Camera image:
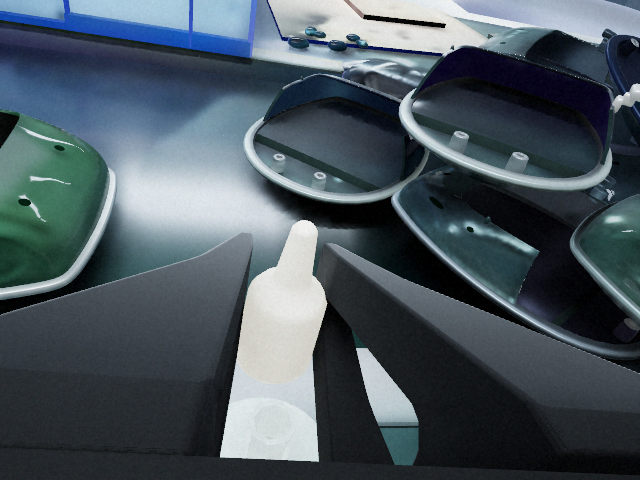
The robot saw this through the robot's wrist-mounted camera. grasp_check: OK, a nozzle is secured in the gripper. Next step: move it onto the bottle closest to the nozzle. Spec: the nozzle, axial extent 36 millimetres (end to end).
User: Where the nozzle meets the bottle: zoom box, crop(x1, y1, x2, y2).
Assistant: crop(100, 130, 450, 480)
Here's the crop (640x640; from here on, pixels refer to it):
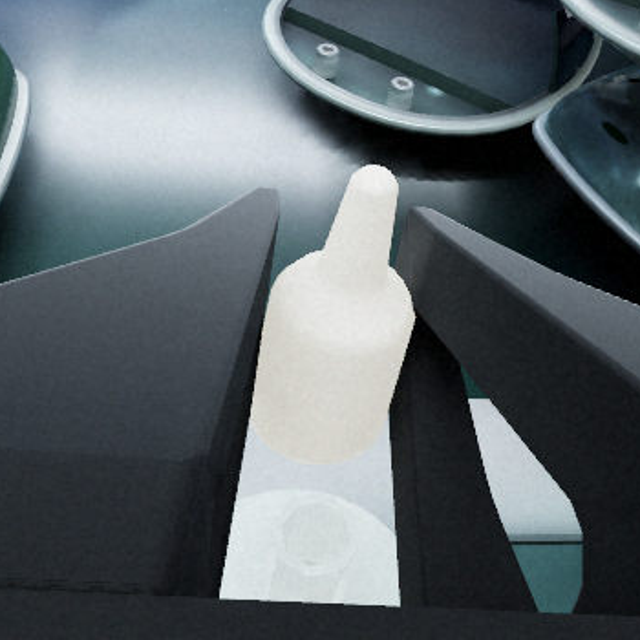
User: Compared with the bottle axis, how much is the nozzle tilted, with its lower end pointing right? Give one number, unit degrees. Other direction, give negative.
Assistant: -0.1
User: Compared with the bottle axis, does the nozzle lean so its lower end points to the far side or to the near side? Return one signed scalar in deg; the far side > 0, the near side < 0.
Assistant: -1.7
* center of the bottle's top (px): [315, 533]
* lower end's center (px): [317, 405]
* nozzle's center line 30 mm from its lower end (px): [356, 219]
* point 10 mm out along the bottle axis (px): [324, 495]
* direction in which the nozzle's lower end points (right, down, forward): [-0.19, 0.78, 0.59]
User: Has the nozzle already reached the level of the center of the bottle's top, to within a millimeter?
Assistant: no
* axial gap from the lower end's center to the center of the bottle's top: 28.9 mm
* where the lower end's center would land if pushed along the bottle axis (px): [292, 528]
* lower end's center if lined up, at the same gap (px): [344, 411]
